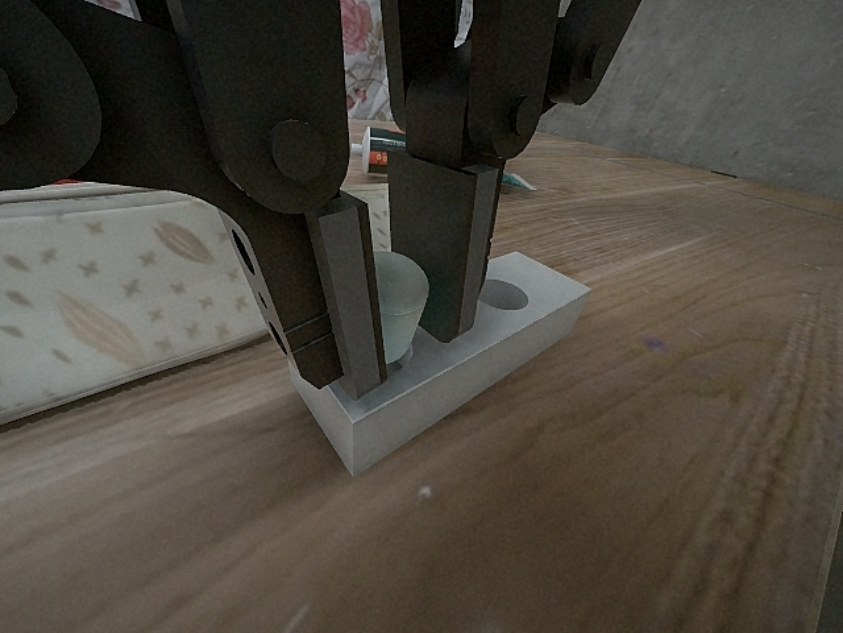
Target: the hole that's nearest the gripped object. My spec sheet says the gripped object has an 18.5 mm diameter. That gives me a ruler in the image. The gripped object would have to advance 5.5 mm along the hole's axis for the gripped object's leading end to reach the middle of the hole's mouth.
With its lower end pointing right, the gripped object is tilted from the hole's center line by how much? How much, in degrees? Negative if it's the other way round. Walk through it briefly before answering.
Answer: Lower end at (375, 330)
10 mm back along its center line: (382, 307)
If it were straight, that would be at (377, 296)
The difference has a component of 5.5 px right
At about 4.49 px/mm, that's 5.5 / 4.49 = 1.2 mm
Its upper end leans asin(1.2 / 10) = 7° that way, so its lower end points left
So: -7

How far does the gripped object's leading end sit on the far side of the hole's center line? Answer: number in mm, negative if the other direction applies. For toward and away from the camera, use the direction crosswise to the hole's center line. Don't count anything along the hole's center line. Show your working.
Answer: Lower end at (375, 330), hole at (374, 346)
Gap along the axis ≈ 5.5 mm
Pushed straight in, it lands at (374, 346)
Its miss has a component of 0.1 px away from the camera
Scale that way ≈ 2.63 px/mm
Offset = 0.1 / 2.63 = 0.0 mm
So: 0.0

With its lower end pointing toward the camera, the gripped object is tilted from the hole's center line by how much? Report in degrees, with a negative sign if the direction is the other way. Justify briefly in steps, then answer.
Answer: If it were straight, the gripped object would be seen about 51° from end-on
It's seen about 31° from end-on
Its upper end leans 51 - 31 = 20° toward the camera, so its lower end points away from the camera
So: -20

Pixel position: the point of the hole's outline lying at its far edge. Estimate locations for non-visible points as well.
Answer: (375, 323)

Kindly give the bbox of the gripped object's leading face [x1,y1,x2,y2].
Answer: [337, 299, 412, 364]

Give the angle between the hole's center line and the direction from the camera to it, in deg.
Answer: 48°

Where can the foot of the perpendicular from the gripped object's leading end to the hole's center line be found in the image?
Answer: (375, 330)
